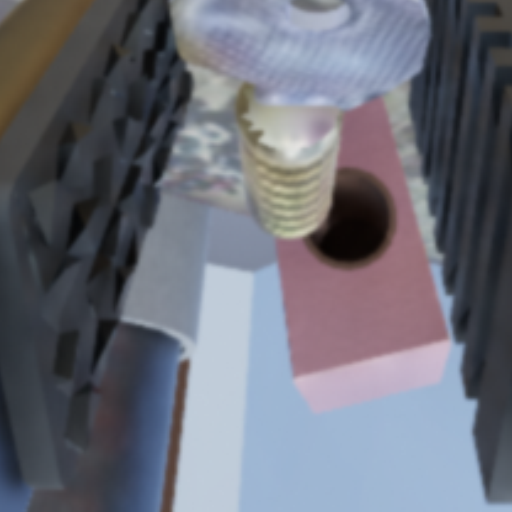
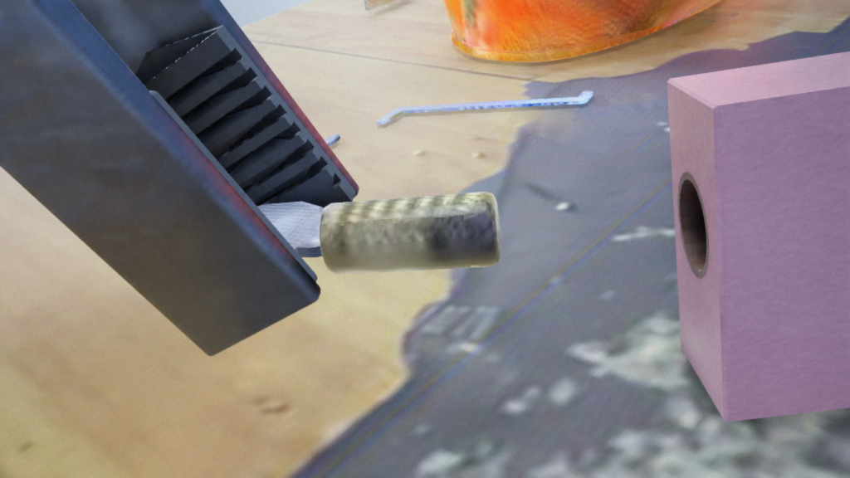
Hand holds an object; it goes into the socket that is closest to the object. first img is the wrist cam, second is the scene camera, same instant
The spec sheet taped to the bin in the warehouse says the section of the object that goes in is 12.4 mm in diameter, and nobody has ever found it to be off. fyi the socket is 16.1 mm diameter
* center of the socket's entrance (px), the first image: x=347, y=216
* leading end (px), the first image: x=289, y=196
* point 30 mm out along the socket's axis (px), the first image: x=337, y=147
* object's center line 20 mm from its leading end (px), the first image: x=289, y=136
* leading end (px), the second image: x=498, y=228
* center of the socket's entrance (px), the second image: x=692, y=225
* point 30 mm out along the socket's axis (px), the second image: x=521, y=248
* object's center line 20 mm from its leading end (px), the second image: x=380, y=235
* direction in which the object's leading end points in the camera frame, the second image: [0.98, -0.06, -0.18]
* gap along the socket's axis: 34 mm
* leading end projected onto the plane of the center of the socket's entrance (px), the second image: x=705, y=199
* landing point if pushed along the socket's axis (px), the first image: x=311, y=267
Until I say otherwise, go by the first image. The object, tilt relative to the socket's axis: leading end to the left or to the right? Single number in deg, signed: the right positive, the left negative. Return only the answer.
-6.6
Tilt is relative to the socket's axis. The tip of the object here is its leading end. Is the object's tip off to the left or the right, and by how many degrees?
The left, 6.6°
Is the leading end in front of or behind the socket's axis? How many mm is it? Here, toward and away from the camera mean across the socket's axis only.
in front, 7 mm
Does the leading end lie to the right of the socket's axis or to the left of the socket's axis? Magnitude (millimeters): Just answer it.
left, 9 mm
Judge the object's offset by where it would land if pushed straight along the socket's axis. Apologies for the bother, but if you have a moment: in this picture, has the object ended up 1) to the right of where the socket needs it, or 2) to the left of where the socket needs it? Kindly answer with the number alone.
2
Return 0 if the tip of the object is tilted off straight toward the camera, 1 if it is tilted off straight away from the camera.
1
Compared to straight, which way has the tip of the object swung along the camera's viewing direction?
Away from the camera
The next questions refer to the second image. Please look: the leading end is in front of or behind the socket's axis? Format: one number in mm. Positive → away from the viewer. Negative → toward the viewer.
-10
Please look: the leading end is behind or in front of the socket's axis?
in front
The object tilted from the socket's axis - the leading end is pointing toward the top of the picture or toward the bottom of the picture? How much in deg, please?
down, 4.3°
